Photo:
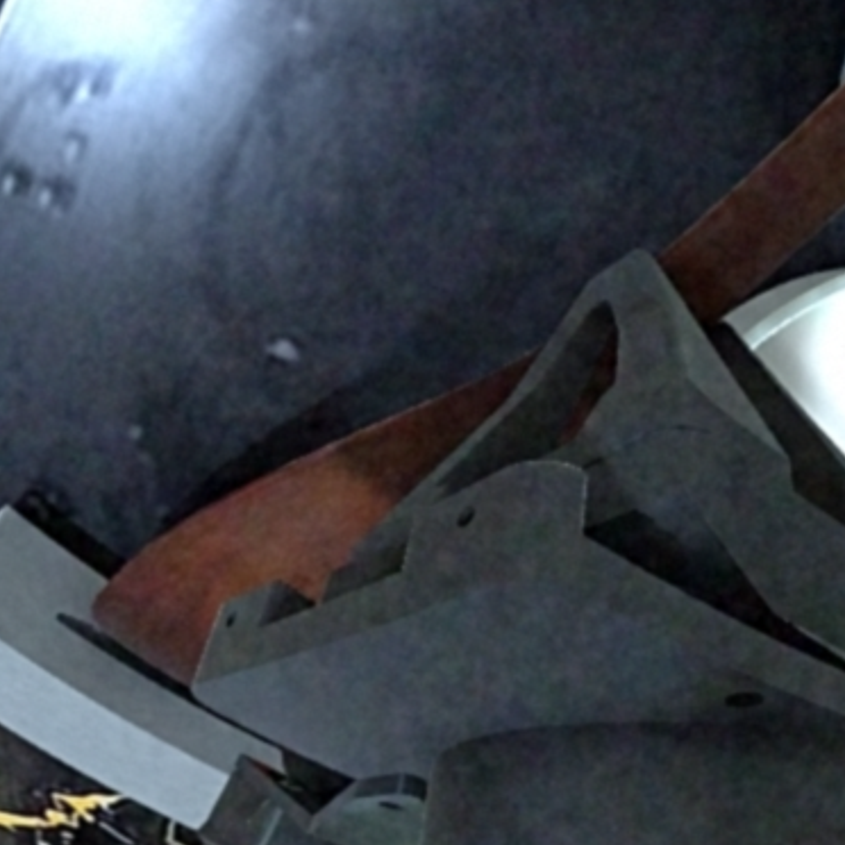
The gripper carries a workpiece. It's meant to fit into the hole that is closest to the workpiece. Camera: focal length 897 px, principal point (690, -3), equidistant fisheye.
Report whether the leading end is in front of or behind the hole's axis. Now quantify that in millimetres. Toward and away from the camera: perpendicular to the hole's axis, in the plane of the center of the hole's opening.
4.1 mm in front
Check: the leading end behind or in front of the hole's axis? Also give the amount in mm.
4.1 mm in front
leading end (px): (186, 684)
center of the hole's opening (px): (174, 681)
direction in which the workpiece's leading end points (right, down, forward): [-0.73, 0.68, -0.03]
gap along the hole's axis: 8.6 mm
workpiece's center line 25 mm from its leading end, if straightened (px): (231, 655)
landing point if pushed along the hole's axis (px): (171, 693)
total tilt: 1°
